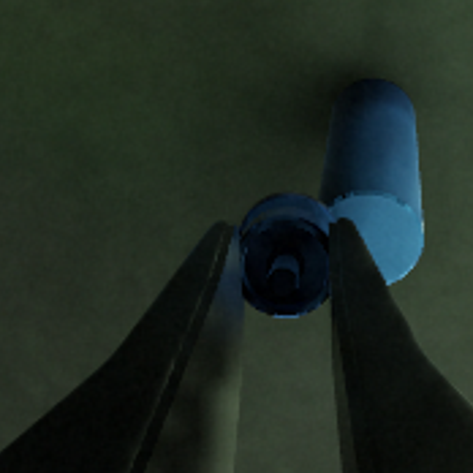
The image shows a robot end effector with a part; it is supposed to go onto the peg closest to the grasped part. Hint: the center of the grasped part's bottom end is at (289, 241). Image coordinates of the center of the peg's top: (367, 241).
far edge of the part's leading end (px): (284, 290)
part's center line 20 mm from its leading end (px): (283, 278)
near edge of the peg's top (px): (374, 191)
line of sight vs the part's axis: 13.1°
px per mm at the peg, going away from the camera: 6.1
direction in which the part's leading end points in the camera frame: [0.05, -0.07, 1.00]
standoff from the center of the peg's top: 3.2 mm
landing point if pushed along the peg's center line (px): (291, 230)

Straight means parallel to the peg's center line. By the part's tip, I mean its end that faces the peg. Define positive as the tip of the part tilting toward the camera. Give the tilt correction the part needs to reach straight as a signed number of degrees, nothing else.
16.3

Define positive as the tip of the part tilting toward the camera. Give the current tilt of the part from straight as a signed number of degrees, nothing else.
-16.3
